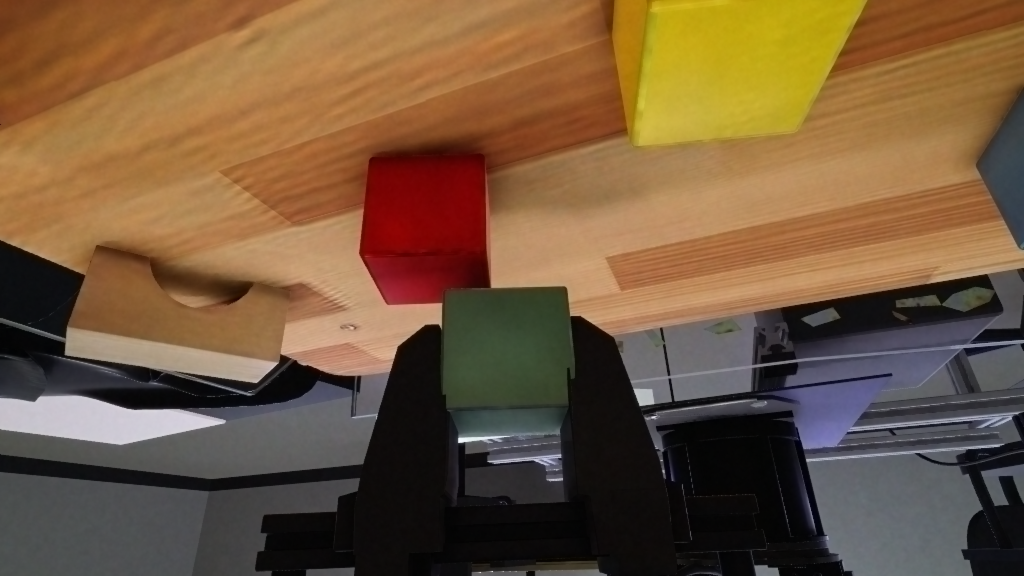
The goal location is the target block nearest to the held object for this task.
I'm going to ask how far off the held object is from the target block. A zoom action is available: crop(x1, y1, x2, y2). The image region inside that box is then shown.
crop(250, 66, 760, 576)
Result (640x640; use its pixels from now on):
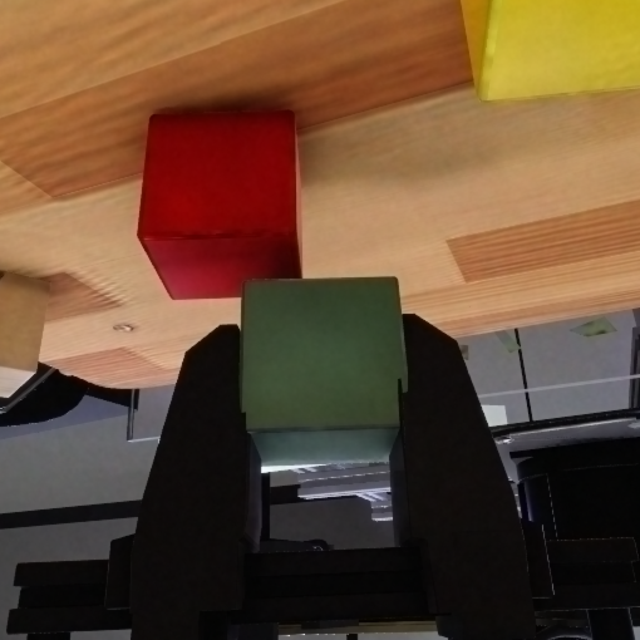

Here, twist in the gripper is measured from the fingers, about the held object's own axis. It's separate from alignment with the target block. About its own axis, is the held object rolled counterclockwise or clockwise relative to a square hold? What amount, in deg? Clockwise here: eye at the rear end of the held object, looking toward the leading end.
1 deg clockwise

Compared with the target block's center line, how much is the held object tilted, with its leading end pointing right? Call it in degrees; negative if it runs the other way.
0

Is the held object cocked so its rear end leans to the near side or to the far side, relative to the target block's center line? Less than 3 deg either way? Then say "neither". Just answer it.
neither

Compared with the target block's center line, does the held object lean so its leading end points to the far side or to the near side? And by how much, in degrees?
1 deg to the far side

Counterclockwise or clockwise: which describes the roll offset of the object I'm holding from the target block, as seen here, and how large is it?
Clockwise, 2°.

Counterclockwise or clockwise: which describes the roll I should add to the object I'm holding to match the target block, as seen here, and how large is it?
Counterclockwise, 2°.
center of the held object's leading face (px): (319, 309)
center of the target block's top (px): (227, 270)
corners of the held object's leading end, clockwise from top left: (240, 278), (399, 274), (384, 333), (253, 337)
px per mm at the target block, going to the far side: 2.2
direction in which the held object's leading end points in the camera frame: [-0.04, -0.89, 0.45]
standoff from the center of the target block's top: 0.80 cm
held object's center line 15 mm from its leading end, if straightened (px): (321, 380)
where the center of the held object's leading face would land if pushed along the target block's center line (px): (318, 273)
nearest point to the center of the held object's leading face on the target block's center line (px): (225, 306)
